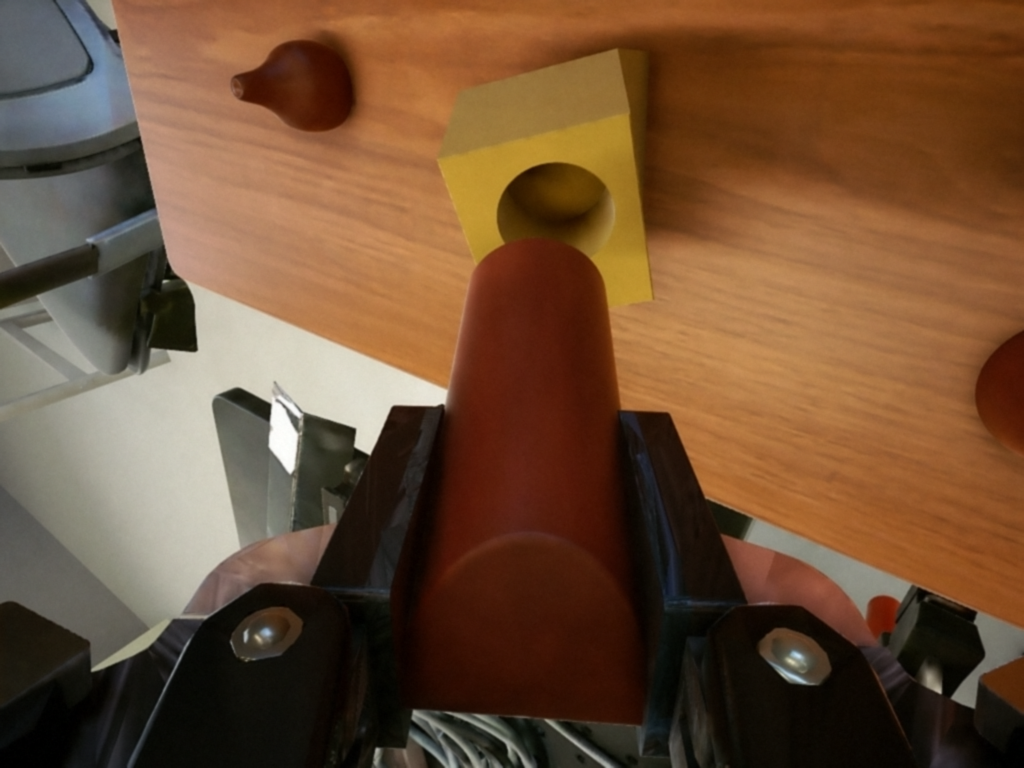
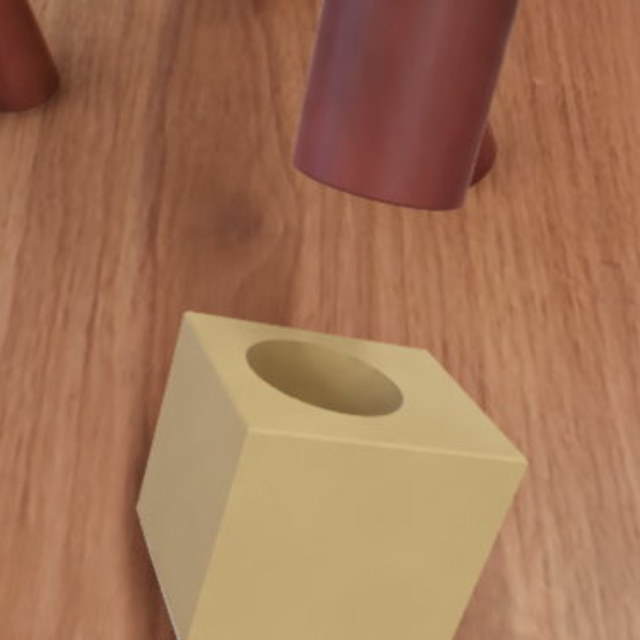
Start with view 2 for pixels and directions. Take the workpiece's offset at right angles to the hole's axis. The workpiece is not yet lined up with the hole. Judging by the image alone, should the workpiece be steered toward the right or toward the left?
Toward the right
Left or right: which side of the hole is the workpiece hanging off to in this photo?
left
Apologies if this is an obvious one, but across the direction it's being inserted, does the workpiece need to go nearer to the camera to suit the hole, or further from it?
further
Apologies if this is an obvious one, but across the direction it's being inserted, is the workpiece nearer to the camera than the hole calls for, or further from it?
nearer
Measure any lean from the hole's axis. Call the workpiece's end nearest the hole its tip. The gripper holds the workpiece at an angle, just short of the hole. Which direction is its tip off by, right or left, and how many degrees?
Right, 4.4 degrees
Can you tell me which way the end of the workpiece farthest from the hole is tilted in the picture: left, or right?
Left
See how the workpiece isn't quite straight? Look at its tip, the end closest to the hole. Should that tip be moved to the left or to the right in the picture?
Left
